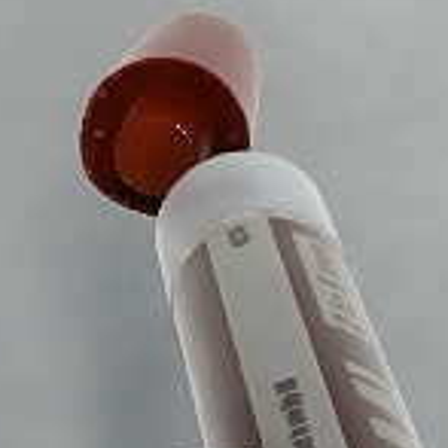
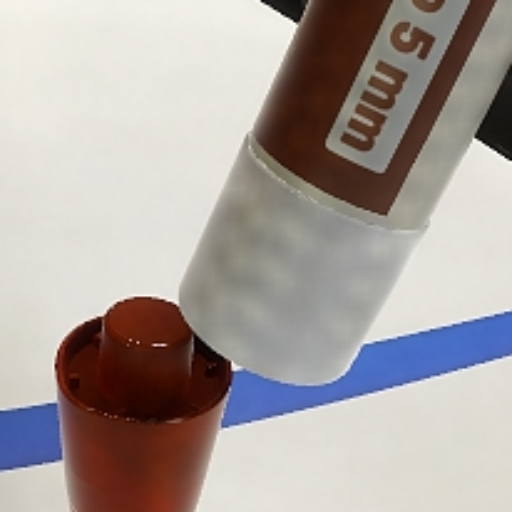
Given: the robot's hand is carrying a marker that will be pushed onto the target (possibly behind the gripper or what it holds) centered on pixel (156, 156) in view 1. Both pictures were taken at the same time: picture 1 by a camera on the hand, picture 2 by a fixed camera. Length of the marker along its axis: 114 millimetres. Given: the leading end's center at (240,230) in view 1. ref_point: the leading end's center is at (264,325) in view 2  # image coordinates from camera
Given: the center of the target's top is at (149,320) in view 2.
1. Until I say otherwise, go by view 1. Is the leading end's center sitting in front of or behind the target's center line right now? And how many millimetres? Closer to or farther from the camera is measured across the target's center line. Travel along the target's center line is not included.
2.6 mm behind
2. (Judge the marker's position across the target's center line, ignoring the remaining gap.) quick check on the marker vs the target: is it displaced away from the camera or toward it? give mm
away from the camera, 2.6 mm
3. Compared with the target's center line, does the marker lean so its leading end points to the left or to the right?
left
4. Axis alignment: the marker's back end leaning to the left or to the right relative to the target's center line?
right
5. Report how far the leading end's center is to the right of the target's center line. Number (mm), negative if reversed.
11.1
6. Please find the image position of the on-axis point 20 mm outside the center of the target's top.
(122,226)
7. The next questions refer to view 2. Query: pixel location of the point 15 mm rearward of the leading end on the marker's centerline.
(332,189)
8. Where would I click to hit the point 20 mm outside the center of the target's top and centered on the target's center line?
(170,135)
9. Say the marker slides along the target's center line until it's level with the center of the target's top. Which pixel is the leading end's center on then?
(259,353)
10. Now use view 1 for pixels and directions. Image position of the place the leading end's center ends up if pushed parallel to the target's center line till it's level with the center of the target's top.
(245,218)
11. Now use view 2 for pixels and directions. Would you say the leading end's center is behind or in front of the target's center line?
in front
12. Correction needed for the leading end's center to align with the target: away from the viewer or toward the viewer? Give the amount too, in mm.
2.6 mm away
